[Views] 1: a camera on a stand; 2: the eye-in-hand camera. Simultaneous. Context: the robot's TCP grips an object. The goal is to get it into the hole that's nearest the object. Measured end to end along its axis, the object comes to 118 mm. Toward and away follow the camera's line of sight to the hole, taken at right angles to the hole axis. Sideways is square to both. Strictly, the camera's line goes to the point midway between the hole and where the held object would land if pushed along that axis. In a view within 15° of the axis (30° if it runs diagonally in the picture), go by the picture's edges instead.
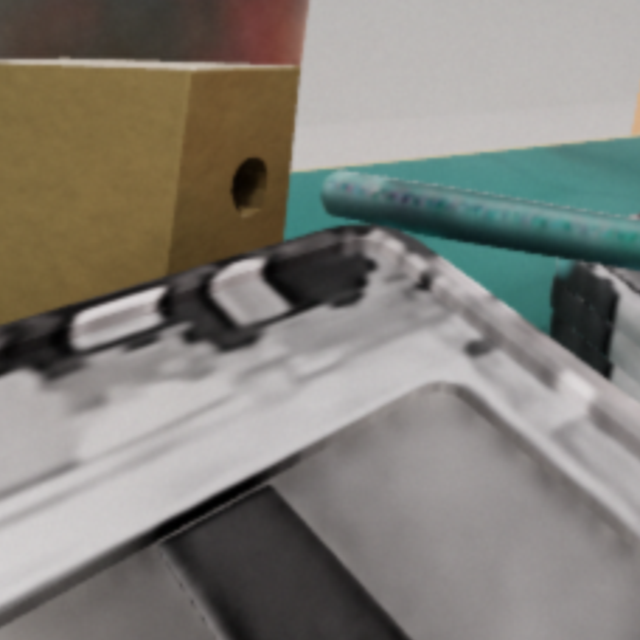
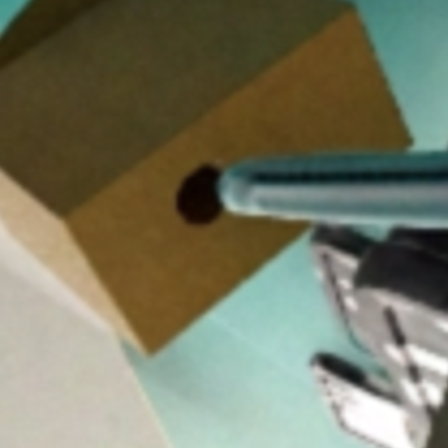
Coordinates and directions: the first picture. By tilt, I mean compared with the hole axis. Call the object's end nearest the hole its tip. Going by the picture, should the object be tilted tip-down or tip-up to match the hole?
tip-down
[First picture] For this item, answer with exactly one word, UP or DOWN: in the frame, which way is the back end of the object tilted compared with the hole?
DOWN
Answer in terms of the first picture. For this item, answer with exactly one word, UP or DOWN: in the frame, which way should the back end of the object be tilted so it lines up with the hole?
UP
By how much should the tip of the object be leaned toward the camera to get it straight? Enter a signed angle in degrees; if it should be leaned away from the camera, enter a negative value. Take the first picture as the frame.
-15°
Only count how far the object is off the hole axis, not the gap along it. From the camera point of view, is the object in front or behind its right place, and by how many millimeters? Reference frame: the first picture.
Behind, 4.8 mm
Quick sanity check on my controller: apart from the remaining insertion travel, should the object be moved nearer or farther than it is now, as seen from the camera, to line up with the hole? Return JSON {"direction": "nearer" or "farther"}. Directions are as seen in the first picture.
{"direction": "nearer"}
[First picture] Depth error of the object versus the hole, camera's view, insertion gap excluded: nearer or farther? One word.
farther
